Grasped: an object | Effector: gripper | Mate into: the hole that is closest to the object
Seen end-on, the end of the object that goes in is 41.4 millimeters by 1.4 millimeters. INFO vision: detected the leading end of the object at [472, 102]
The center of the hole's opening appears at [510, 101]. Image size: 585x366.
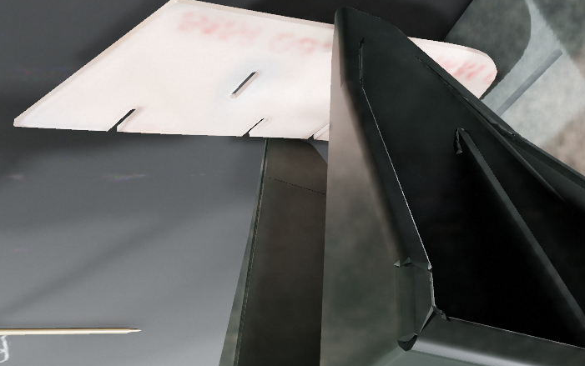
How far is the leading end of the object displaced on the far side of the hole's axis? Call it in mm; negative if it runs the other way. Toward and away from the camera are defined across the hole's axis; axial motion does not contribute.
0.0
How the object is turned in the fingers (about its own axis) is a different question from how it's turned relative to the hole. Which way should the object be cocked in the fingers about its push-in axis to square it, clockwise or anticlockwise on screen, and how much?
anticlockwise, 4.1°
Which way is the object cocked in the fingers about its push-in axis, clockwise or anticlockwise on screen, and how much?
clockwise, 4.1°
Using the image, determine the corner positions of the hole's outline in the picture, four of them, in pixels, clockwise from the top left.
[558, 46], [562, 53], [470, 146], [467, 139]
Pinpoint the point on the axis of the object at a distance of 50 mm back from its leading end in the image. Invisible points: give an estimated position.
[295, 93]
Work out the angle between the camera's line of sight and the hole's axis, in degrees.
48.8 degrees
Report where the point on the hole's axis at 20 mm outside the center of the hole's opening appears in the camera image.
[449, 98]
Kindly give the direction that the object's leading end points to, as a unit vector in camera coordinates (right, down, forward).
[0.92, 0.04, 0.39]
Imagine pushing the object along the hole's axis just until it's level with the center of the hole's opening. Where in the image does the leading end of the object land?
[510, 104]
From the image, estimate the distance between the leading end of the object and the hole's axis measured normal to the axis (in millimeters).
0.9 mm
